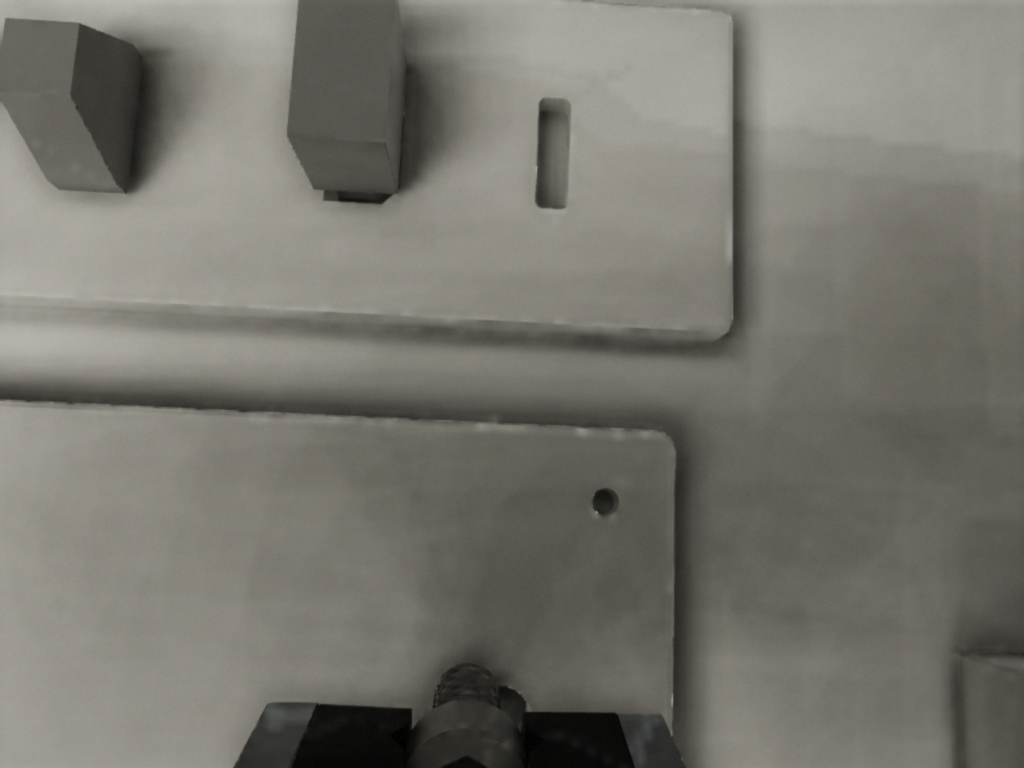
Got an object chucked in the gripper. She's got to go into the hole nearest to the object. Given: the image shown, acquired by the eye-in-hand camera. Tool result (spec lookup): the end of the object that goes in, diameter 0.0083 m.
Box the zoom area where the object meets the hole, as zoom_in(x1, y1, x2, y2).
zoom_in(350, 568, 550, 768)
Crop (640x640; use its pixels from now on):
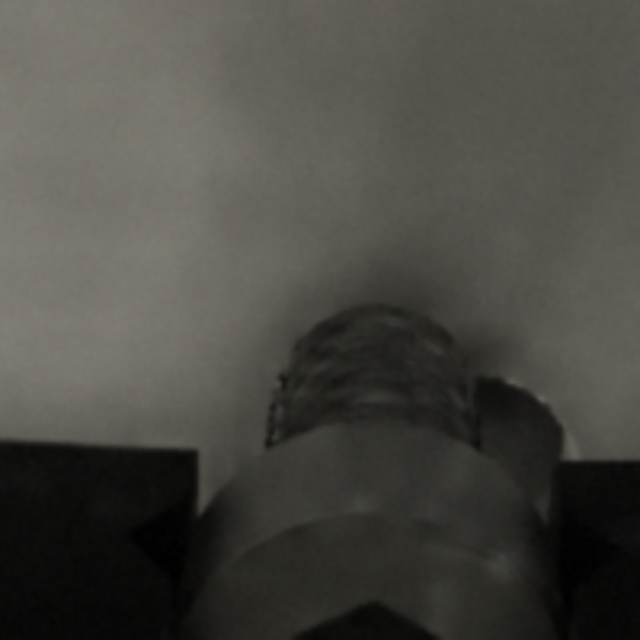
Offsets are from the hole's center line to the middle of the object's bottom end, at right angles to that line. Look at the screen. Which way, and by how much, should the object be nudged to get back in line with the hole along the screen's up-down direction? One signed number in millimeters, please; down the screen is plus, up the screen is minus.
+4 mm
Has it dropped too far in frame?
No
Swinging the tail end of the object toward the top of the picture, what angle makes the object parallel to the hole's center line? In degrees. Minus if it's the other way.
6
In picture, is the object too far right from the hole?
No
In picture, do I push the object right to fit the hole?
Yes
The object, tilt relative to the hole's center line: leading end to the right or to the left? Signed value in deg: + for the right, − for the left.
0
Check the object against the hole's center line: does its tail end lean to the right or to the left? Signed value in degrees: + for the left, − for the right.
0
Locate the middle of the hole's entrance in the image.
(477, 485)
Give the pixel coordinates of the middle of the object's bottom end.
(375, 404)
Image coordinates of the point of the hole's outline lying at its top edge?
(477, 378)
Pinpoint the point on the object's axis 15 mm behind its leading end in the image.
(370, 553)
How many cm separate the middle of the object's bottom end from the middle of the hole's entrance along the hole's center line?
Hard to tell when looking along the axis: roughly 0 to 1.3 cm. A side view would help.
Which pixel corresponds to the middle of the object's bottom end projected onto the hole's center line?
(479, 505)
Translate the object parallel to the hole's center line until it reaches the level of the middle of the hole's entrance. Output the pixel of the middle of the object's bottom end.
(375, 388)
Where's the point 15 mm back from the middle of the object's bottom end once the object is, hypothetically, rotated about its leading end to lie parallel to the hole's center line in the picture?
(372, 505)
